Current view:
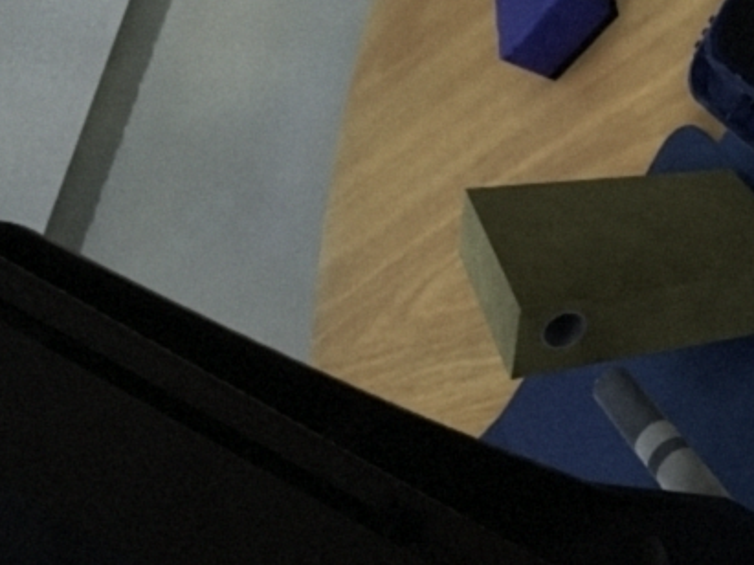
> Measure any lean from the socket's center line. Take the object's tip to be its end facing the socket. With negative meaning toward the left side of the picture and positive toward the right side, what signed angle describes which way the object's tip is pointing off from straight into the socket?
-8°
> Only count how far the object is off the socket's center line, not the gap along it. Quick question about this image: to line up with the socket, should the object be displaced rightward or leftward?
It should be displaced leftward.
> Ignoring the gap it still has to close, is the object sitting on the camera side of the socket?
No
